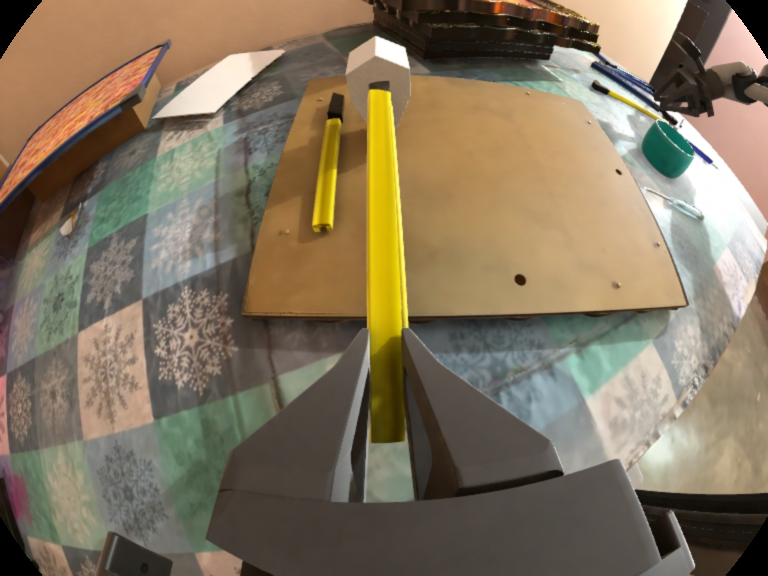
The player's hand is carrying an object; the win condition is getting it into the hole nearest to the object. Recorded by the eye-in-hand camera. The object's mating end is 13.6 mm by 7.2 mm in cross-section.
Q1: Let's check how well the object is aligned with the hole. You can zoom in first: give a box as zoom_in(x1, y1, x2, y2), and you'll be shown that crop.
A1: zoom_in(300, 40, 430, 170)
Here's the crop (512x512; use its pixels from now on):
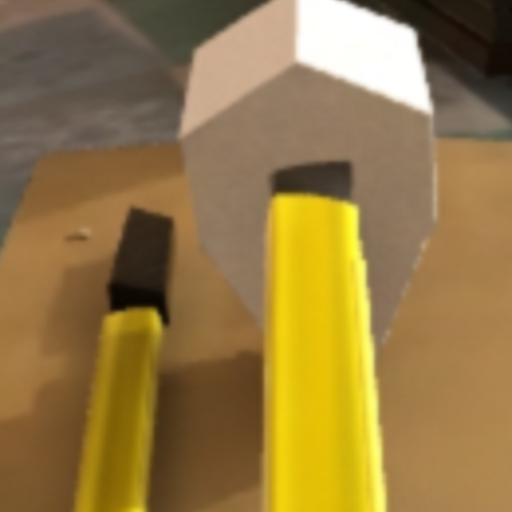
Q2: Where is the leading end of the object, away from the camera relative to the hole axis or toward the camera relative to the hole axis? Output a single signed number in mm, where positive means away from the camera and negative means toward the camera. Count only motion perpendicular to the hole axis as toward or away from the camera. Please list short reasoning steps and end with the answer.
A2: Leading end at (312, 212), hole at (312, 183)
Gap along the axis ≈ 26.8 mm
Pushed straight in, it lands at (311, 141)
Its miss has a component of 41.2 px toward the camera
Scale that way ≈ 4.94 px/mm
Offset = 41.2 / 4.94 = 8.3 mm
Answer: -8.3
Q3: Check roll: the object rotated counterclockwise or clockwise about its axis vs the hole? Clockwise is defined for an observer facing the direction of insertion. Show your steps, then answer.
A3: Across its leading end, its midline runs from (269, 207) to (354, 218)
Matched to the hole, that would run from (269, 216) to (355, 209)
So it's rolled about 16° clockwise
Answer: clockwise
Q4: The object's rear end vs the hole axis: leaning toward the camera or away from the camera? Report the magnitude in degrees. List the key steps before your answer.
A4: If it were straight, the object would be seen about 28° from end-on
It's seen about 37° from end-on
Its rear end leans 37 - 28 = 9° away from the camera, so its leading end points toward the camera
Answer: away, 9 deg
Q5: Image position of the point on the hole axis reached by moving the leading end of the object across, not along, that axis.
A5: (313, 257)
